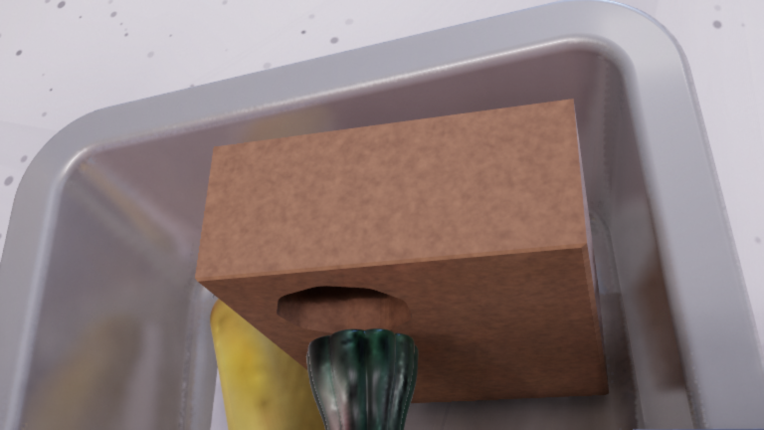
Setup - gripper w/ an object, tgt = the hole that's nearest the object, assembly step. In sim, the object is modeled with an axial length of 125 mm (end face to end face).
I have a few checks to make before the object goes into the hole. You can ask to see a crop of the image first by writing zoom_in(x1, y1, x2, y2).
zoom_in(220, 110, 540, 430)
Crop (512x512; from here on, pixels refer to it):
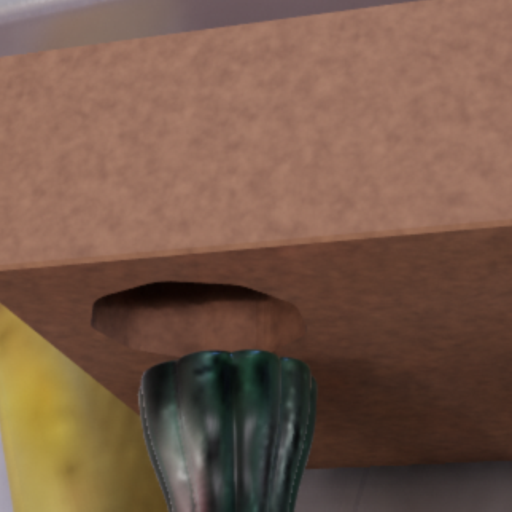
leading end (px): (229, 372)
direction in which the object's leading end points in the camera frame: [0.02, -0.89, 0.46]
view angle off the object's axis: 72°
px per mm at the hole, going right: 7.5
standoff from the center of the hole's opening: 7.5 mm
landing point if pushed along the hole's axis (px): (231, 317)
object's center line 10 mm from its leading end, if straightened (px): (226, 449)

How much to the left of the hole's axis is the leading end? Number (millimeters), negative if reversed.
-4.4

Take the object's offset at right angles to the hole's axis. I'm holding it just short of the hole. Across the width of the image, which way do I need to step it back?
To the left.

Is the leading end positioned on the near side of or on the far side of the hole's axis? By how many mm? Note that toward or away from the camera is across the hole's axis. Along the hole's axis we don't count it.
2.6 mm to the near side

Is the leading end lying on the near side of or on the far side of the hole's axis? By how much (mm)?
2.6 mm to the near side
